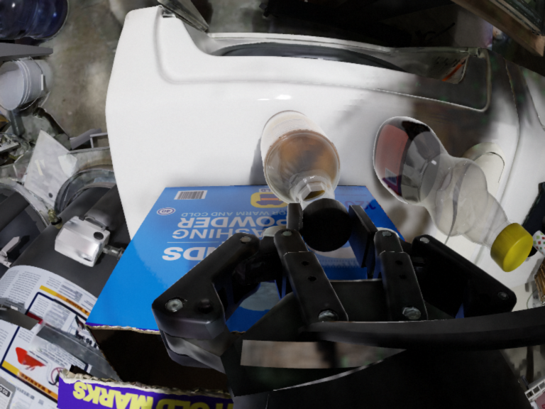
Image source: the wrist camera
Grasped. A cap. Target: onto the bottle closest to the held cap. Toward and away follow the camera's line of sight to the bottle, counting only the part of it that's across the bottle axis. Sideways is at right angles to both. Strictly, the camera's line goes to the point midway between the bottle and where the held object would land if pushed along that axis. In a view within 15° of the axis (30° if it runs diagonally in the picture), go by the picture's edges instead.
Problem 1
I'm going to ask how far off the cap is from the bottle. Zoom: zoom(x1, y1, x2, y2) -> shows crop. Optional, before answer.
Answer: zoom(270, 170, 370, 270)
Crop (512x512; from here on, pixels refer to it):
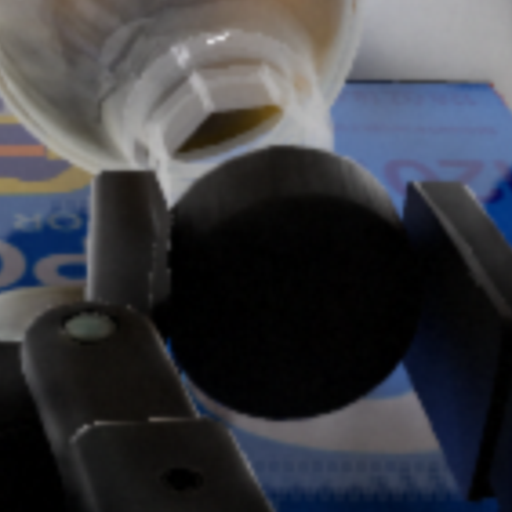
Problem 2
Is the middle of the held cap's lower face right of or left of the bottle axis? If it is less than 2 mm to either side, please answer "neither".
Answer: neither
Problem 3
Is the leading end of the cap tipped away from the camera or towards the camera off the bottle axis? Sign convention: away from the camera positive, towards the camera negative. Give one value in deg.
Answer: 5
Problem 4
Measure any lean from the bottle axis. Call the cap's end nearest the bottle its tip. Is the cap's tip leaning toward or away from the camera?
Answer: It's leaning away from the camera.
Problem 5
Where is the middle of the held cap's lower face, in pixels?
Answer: (280, 260)
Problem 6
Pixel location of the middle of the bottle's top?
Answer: (247, 178)
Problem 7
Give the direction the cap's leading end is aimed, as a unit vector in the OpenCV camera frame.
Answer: [0.01, -0.42, 0.91]
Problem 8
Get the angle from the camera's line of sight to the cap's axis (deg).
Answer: 30°
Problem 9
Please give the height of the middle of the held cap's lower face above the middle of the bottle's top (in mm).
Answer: 20 mm
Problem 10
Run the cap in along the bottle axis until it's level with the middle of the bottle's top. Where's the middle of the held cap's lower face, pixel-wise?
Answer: (248, 180)
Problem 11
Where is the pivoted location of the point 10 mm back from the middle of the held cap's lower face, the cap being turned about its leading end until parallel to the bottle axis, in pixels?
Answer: (298, 307)
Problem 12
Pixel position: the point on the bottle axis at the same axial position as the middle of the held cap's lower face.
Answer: (278, 258)
